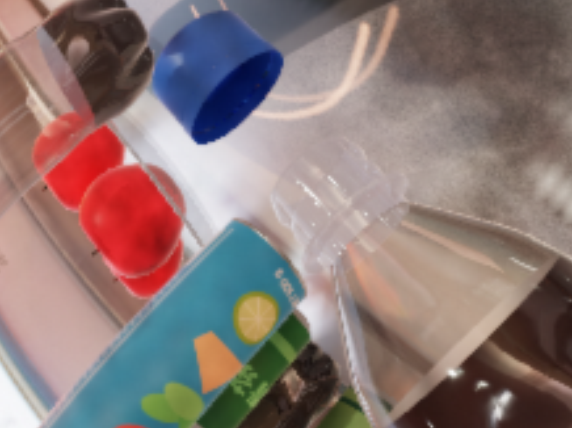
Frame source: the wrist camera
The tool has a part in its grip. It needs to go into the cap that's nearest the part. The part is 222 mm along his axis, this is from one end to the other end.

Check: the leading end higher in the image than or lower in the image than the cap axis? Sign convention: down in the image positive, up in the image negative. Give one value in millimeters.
+1
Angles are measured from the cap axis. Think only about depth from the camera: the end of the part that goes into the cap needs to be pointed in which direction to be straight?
Toward the camera
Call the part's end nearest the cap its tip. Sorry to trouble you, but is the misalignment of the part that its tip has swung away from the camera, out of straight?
Yes
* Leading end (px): (310, 173)
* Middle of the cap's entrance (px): (228, 88)
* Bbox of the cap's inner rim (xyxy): [184, 42, 271, 132]
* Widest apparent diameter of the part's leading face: 103 px
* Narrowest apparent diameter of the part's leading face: 40 px
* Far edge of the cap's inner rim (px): (242, 102)
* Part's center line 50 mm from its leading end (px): (449, 323)
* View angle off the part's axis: 67 degrees
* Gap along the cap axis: 31 mm
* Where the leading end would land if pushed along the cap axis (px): (229, 93)
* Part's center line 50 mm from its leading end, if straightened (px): (454, 310)
